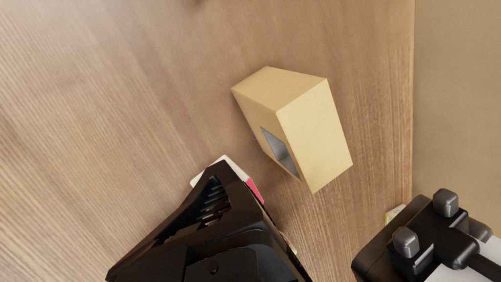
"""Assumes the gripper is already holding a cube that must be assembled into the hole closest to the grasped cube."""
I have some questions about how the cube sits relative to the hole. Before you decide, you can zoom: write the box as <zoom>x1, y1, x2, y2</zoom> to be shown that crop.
<zoom>190, 110, 320, 240</zoom>
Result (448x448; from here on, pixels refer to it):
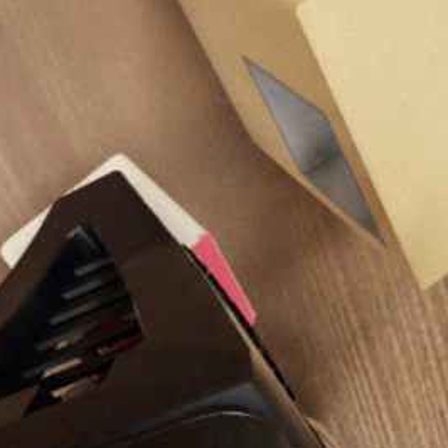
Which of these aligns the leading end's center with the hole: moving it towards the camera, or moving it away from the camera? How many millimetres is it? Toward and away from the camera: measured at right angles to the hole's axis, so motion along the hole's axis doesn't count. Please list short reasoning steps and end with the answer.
Leading end at x=189, y=234, hole at x=311, y=148
Gap along the axis ≈ 29.5 mm
Pushed straight in, it lands at x=312, y=148
Its miss has a component of 0.1 px towards the camera
Scale that way ≈ 1.11 px/mm
Offset = 0.1 / 1.11 = 0.1 mm
Final answer: Away, 0.1 mm
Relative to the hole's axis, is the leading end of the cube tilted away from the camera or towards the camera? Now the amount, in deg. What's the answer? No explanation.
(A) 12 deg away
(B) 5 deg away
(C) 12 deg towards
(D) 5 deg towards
B
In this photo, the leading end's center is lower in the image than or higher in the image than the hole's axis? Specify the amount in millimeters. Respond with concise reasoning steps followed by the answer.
Leading end at x=189, y=234, hole at x=311, y=148
Gap along the axis ≈ 29.5 mm
Pushed straight in, it lands at x=312, y=148
Its miss has a component of 1.1 px down in the image
Scale that way ≈ 5.07 px/mm
Offset = 1.1 / 5.07 = 0.2 mm
Final answer: Lower, 0.2 mm
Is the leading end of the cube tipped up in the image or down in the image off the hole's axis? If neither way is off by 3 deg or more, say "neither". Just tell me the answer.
Up
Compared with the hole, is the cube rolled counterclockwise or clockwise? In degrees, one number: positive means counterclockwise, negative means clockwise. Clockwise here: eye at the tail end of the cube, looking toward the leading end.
-12
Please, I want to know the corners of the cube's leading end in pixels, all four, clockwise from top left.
x=121, y=148, x=209, y=231, x=259, y=320, x=174, y=236
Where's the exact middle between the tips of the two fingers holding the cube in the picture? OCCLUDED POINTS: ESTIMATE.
x=148, y=260
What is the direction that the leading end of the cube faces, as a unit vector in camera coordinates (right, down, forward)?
[0.76, -0.61, 0.24]
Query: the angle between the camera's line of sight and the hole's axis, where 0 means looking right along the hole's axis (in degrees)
77 deg
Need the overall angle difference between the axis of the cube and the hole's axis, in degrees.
7 deg
